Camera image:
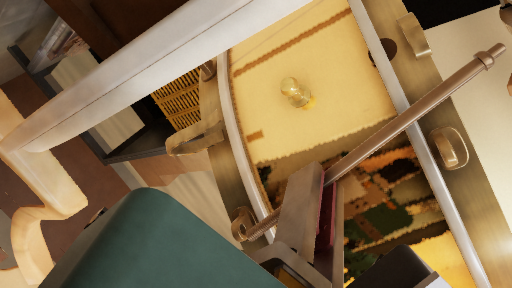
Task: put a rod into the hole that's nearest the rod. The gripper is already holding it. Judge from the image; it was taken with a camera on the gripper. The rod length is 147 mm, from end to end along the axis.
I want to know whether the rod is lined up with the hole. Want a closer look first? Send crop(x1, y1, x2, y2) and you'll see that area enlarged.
crop(210, 188, 310, 288)
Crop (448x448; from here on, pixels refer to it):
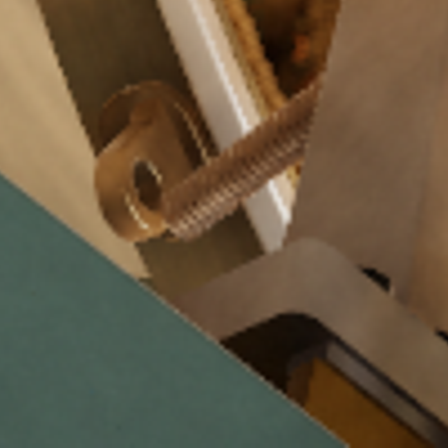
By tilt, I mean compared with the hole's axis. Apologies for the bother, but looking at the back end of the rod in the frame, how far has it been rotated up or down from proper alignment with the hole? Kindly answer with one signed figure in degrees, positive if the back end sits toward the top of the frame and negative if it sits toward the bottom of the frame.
+14.7°
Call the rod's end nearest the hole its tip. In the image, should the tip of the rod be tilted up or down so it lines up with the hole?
up
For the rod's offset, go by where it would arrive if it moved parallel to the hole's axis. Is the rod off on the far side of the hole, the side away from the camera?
No
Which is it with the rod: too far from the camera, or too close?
Too close to the camera, 9 mm.
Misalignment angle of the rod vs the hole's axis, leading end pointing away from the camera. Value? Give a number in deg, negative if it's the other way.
2.2
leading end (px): (173, 221)
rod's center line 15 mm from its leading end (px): (263, 153)
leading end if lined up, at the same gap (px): (189, 170)
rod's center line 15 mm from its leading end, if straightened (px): (280, 182)
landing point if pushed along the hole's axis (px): (130, 236)
